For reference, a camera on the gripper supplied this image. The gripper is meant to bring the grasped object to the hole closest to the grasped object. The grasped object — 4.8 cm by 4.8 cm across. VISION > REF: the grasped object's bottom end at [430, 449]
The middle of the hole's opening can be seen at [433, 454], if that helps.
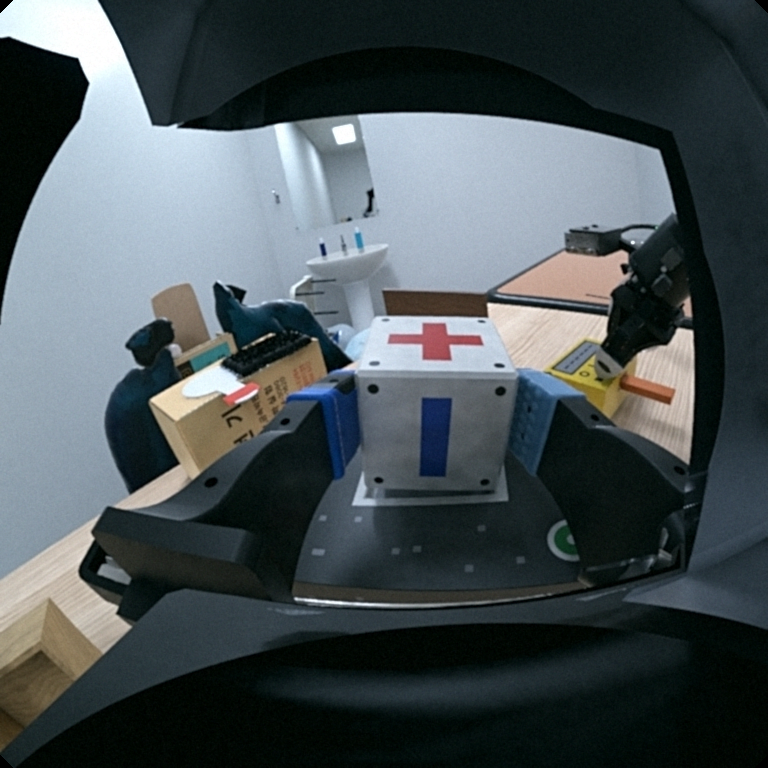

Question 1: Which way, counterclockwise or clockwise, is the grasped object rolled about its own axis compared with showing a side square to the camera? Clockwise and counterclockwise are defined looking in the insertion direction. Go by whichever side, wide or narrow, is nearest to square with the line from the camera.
counterclockwise
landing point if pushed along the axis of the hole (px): [432, 460]
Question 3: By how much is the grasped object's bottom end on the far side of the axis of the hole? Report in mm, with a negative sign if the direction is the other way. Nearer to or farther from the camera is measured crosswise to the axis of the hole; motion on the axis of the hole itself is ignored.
-4.0
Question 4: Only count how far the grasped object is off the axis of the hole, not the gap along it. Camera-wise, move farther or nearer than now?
Farther
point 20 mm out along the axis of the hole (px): [427, 415]
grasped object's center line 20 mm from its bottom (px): [433, 408]
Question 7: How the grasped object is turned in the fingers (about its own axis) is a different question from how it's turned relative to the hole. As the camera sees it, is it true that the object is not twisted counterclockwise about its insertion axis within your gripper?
Yes
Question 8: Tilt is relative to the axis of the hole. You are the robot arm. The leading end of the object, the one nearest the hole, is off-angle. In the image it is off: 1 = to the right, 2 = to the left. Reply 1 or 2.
2
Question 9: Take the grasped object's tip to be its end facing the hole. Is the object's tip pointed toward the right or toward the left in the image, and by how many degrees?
Toward the left, 8.7°
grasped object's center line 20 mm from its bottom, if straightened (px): [424, 408]
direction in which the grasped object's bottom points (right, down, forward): [0.03, 0.86, 0.50]
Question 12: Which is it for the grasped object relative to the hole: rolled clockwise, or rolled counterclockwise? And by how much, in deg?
4.0° counterclockwise
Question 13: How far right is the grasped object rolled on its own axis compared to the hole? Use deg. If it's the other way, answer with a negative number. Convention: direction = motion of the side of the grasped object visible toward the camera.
4.0
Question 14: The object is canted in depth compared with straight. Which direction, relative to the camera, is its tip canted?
Away from the camera
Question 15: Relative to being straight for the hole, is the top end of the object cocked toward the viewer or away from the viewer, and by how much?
Toward the viewer, 2.3°
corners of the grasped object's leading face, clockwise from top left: [378, 414], [482, 416], [497, 492], [364, 490]
